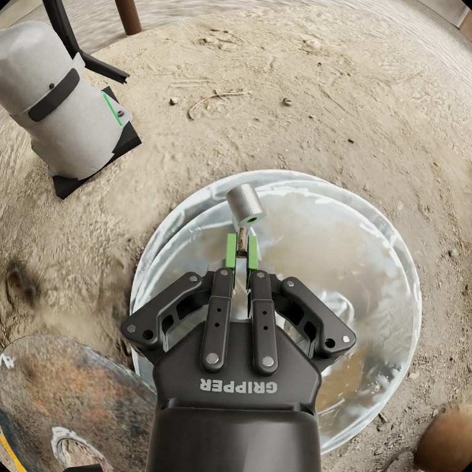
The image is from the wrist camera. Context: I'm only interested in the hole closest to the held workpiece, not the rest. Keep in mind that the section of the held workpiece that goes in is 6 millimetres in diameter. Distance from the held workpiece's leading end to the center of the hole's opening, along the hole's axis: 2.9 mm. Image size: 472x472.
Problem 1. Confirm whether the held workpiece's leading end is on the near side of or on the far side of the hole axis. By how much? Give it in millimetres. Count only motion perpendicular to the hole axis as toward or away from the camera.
Can't tell exactly from this view: probably between 6 mm to the near side and 7 mm to the far side. A closer look or another angle would help.
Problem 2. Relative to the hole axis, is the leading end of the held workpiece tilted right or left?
Right
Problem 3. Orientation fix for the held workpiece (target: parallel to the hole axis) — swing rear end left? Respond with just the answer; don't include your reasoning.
No
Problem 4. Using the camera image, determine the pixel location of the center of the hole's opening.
(251, 220)
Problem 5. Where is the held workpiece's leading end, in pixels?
(243, 228)
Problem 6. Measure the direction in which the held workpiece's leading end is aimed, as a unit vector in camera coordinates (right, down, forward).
[0.08, -0.97, 0.24]
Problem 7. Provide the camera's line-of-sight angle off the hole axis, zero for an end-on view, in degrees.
74
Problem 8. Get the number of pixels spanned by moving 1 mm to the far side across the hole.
0.3
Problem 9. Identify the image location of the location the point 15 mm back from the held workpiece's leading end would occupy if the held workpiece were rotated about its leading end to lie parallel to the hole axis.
(250, 244)
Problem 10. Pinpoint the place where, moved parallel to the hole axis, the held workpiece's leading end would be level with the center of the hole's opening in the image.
(242, 224)
